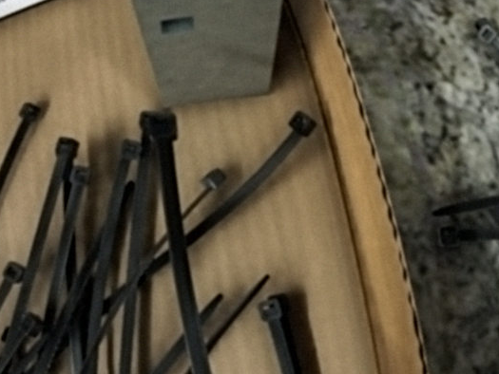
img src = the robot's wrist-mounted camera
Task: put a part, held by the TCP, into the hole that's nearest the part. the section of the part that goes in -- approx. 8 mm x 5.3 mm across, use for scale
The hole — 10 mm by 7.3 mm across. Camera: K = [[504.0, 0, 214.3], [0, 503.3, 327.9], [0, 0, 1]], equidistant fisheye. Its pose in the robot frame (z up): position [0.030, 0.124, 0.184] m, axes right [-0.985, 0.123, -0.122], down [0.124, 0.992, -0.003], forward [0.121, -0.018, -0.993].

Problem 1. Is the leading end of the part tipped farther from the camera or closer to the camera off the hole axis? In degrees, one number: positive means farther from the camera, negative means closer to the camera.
+1
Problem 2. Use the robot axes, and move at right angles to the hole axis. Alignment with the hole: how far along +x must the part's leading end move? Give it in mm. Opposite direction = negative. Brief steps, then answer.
Move right ≈ 7.3 mm, along [-0.99, 0.00, -0.15]
Move farther from the camera ≈ -0.1 mm, along [0.15, 0.00, -0.99]
x: 7.3 × -0.99 + -0.1 × 0.15 = -7.2 mm
=> -7.2
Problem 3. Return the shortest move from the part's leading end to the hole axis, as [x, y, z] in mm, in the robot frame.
[-7.3, 0.0, -1.0]
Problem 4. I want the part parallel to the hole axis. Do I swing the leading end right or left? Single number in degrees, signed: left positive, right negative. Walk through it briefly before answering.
Leading end at (160, 115)
50 mm back along its center line: (209, 292)
If it were straight, that would be at (181, 298)
The difference has a component of 28.6 px right
At about 4.03 px/mm, that's 28.6 / 4.03 = 7.1 mm
Its tail end leans asin(7.1 / 50) = 8° that way, so its leading end points left
=> -8
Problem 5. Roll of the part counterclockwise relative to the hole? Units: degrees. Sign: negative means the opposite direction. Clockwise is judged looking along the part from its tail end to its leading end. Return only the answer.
-2
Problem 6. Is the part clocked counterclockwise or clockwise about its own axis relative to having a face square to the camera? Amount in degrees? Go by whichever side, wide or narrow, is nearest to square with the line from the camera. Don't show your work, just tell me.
1 deg clockwise
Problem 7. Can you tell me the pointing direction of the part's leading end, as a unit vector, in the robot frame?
[0.14, -0.99, 0.00]
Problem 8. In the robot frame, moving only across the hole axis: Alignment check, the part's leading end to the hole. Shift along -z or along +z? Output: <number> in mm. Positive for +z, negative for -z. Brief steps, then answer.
Move right ≈ 7.3 mm, along [-0.99, 0.00, -0.15]
Move farther from the camera ≈ -0.1 mm, along [0.15, 0.00, -0.99]
z: 7.3 × -0.15 + -0.1 × -0.99 = -1.0 mm
=> -1.0
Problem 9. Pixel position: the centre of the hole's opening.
(177, 25)
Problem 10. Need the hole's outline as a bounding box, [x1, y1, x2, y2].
[158, 15, 195, 34]
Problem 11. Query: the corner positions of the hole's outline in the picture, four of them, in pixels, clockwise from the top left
(158, 20), (193, 15), (195, 29), (161, 34)
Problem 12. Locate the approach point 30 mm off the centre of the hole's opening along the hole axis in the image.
(188, 113)
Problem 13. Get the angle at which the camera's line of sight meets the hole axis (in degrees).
54
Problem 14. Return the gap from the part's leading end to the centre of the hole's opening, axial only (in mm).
29.6
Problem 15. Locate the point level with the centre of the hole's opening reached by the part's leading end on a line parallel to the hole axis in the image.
(152, 28)
